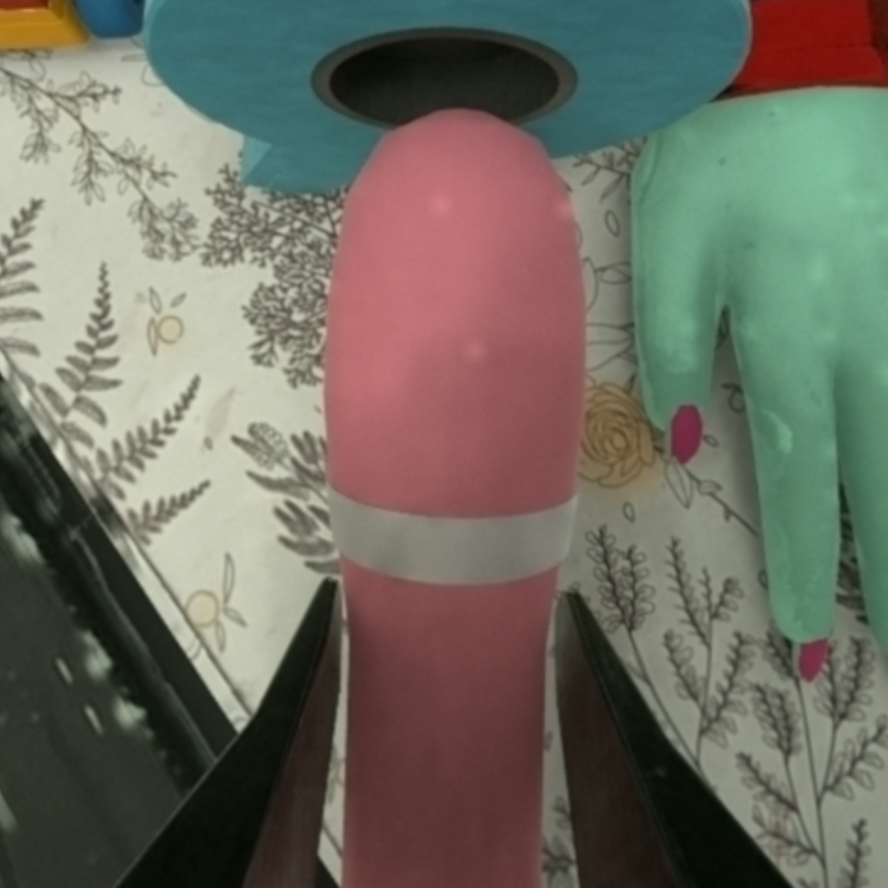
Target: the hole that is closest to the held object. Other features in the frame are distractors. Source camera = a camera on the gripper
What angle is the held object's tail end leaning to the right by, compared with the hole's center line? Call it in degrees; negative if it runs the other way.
-1.6
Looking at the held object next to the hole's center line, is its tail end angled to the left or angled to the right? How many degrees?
1.6° left
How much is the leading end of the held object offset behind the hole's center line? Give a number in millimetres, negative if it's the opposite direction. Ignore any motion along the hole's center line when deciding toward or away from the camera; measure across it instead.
6.7
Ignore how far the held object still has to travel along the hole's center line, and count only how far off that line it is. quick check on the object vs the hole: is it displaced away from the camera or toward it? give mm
away from the camera, 6.7 mm
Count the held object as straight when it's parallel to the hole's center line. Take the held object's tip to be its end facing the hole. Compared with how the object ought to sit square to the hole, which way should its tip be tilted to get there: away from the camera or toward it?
Away from the camera
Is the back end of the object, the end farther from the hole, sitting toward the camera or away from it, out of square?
Away from it
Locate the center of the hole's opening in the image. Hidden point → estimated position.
(443, 90)
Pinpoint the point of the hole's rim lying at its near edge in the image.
(442, 36)
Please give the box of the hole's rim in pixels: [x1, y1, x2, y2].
[329, 37, 558, 129]
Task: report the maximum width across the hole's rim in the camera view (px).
230
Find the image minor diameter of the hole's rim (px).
92
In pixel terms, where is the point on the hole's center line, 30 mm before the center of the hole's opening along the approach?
(443, 253)
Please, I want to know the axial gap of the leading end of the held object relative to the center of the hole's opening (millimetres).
2.6
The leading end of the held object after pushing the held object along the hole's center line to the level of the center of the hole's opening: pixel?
(461, 104)
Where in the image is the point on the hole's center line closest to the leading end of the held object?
(443, 104)
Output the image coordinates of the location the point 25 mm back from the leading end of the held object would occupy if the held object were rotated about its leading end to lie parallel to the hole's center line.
(461, 246)
